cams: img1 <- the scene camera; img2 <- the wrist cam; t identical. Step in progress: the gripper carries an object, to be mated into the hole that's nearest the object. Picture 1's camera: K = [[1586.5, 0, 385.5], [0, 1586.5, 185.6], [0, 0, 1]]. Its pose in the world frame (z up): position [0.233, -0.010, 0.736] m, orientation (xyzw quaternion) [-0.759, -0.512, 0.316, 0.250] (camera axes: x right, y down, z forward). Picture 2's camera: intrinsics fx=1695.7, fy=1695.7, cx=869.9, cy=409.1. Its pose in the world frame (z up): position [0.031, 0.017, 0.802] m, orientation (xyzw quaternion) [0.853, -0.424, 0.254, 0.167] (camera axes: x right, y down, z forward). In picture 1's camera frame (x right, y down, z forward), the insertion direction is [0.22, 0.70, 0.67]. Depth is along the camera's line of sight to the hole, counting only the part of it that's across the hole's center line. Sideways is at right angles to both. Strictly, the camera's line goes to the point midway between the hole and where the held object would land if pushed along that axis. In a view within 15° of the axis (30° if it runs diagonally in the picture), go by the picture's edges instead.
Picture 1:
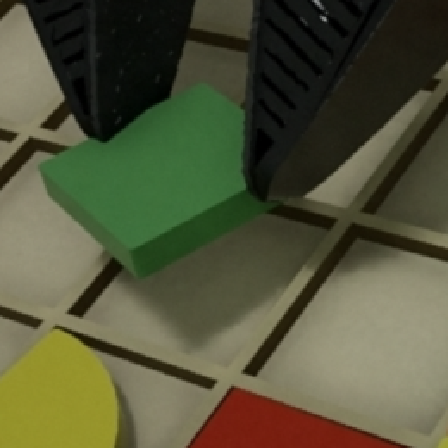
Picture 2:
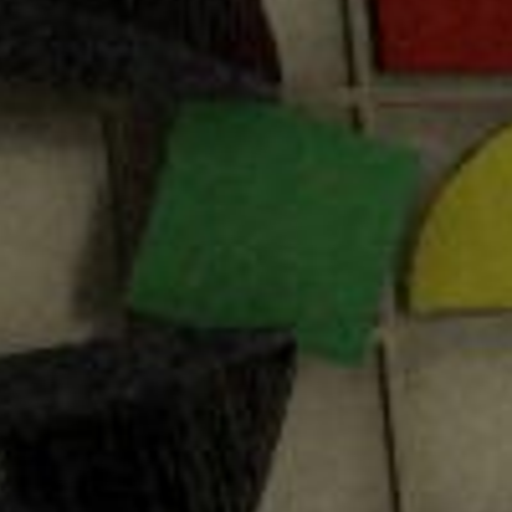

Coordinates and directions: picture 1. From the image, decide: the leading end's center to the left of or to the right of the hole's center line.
Right
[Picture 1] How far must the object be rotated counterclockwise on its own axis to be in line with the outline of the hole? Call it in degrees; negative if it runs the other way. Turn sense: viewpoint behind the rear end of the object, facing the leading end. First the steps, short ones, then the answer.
Across its leading end, its midline runs from [90, 235] to [260, 146]
Matched to the hole, that would run from [114, 248] to [235, 135]
So it's rolled about 21° clockwise
Answer: 21
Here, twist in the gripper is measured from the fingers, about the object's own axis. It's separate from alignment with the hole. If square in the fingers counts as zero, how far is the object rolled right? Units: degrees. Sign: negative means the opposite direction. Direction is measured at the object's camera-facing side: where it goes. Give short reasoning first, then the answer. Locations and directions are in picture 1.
Across its leading end, its midline runs from [90, 235] to [260, 146]
Square in the fingers, that would run from [110, 246] to [239, 136]
So it's rolled about 18° left
Answer: -18
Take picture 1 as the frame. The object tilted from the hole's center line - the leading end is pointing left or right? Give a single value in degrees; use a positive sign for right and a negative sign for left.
-7
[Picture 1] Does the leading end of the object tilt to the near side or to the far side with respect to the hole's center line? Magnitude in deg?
Near side, 5°
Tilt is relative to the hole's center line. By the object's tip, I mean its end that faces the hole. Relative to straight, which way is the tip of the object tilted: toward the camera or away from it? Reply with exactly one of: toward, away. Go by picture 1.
toward
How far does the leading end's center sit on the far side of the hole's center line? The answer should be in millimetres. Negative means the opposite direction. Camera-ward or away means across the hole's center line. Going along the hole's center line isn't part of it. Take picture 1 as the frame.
1.8
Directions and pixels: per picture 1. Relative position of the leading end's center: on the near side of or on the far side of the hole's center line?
Far side
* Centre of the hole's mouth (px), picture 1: [202, 266]
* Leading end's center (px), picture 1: [177, 189]
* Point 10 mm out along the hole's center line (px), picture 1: [179, 215]
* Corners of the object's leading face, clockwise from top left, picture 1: [46, 193], [210, 110], [314, 185], [139, 280]
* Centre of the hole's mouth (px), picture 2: [259, 222]
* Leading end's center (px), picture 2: [273, 227]
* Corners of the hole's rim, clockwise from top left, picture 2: [124, 108], [360, 103], [382, 326], [152, 348]
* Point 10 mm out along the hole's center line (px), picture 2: [283, 220]
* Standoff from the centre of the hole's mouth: 12.8 mm
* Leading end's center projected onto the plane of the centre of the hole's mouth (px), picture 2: [243, 229]
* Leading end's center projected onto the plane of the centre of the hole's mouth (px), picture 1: [206, 254]
